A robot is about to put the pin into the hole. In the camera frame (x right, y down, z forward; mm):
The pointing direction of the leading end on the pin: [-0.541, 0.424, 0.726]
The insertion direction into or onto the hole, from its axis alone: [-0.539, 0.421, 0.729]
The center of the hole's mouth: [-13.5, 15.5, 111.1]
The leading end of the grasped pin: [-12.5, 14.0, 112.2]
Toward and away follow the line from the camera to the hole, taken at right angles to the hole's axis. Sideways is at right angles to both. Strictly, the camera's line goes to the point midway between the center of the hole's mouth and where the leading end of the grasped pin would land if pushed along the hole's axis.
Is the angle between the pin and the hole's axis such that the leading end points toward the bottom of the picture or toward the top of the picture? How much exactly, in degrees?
0 deg

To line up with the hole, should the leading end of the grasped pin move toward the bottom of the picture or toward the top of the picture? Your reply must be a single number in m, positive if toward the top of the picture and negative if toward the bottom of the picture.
-0.0006

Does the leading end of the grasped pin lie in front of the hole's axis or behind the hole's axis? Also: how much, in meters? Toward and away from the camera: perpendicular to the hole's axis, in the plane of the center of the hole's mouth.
Behind, 0.0020 m

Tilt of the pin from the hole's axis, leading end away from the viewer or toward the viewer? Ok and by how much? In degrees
0 deg
